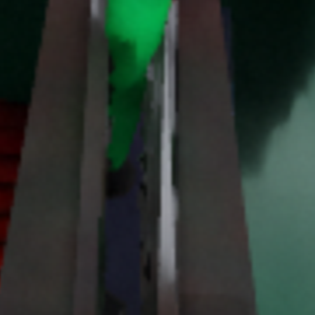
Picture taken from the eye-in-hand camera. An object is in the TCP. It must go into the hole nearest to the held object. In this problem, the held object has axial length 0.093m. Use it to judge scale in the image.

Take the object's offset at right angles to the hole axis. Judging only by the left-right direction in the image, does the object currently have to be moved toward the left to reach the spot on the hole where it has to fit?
No

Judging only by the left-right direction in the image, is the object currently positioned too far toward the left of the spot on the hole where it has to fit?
Yes

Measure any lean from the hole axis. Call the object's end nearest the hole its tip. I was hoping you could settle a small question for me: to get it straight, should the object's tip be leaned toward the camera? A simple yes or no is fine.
Yes

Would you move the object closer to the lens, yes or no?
No

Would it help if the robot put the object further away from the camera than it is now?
Yes

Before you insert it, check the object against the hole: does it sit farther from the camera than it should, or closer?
Closer
